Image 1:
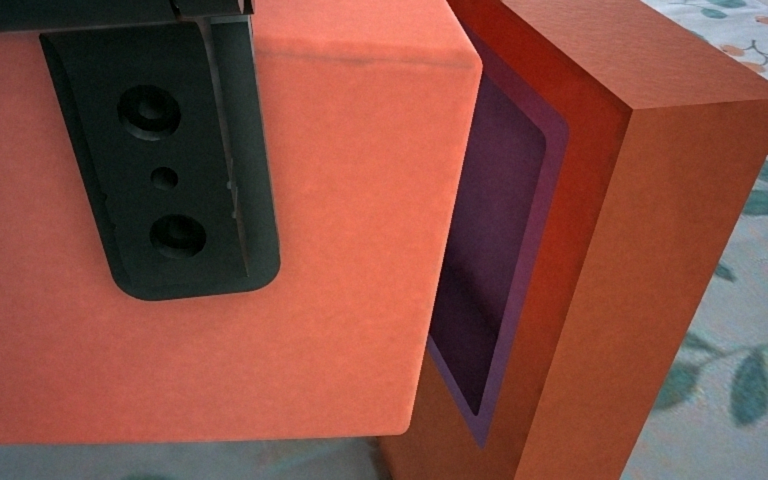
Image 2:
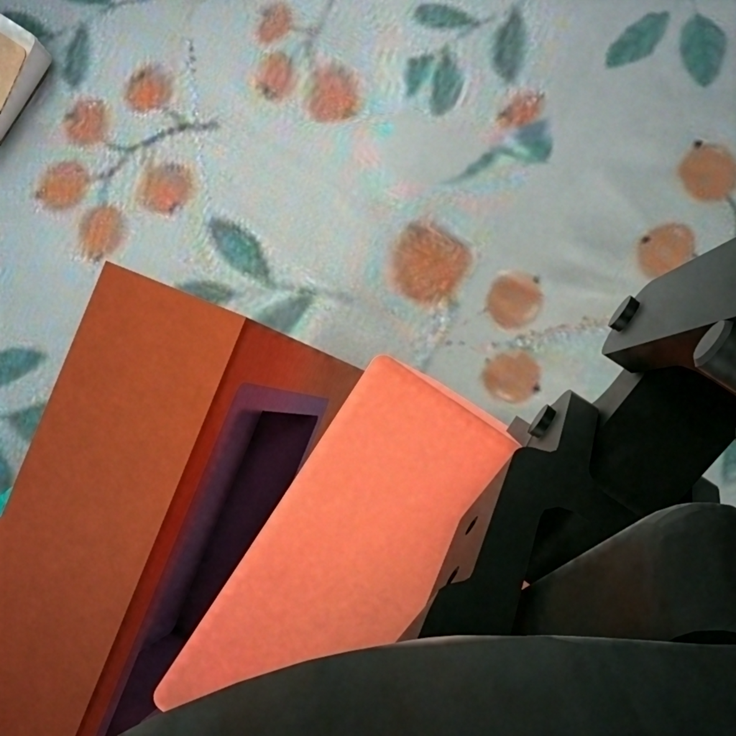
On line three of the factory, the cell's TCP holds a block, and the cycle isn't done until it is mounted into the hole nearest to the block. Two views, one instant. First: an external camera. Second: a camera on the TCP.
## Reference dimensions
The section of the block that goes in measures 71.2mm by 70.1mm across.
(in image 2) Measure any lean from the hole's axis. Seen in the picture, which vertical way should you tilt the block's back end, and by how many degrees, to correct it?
Up, 11.9°

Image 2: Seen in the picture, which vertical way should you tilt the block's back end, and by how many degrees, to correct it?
Up, 11.9°

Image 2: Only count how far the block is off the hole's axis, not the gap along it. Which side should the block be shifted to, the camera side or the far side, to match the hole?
The far side, 30.1 mm.

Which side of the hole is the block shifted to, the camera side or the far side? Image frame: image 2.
The camera side, 30.1 mm.

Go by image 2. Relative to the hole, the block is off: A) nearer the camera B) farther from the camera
A

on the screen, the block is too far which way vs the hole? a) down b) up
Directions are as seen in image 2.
b

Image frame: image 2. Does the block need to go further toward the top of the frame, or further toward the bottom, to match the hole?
Further toward the bottom

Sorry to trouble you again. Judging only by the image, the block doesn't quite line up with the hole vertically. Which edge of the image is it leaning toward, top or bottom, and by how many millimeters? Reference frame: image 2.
Top, 17.4 mm
